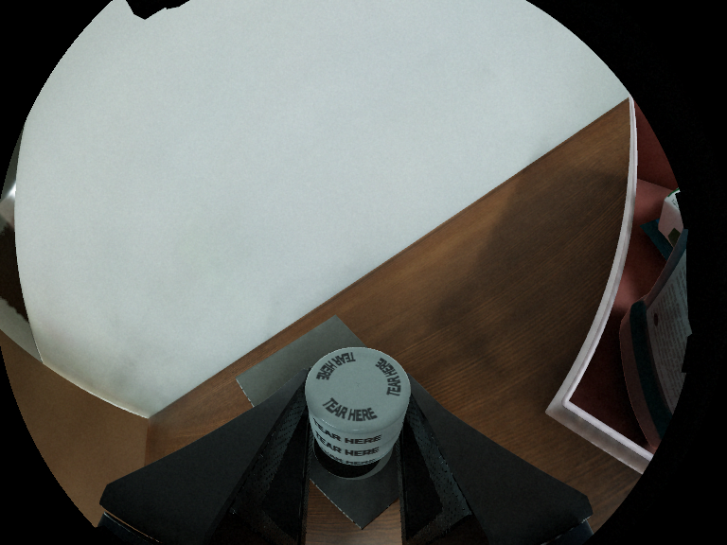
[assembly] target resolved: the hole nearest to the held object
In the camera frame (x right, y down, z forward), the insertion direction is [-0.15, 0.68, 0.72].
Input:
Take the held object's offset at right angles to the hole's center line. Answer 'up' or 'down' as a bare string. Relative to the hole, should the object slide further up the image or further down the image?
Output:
down
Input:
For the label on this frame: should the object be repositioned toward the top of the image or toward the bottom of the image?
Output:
Bottom
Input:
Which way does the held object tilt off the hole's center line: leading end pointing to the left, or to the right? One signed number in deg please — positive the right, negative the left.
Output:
6
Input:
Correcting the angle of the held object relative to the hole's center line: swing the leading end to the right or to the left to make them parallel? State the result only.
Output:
Left
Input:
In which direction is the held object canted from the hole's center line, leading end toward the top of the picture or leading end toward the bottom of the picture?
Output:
Down
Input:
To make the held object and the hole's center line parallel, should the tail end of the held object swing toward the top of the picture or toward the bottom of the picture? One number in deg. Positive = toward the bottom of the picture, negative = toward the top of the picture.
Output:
15
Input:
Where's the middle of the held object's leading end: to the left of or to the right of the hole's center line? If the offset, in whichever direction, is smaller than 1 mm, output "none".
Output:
none
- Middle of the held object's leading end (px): (356, 428)
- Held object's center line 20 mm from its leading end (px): (357, 404)
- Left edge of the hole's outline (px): (312, 439)
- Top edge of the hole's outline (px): (353, 404)
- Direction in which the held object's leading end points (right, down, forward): [-0.04, 0.86, 0.51]
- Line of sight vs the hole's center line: 8°
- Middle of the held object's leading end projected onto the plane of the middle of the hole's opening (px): (353, 431)
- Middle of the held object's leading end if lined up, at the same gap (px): (356, 439)
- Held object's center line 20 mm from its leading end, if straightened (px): (363, 419)
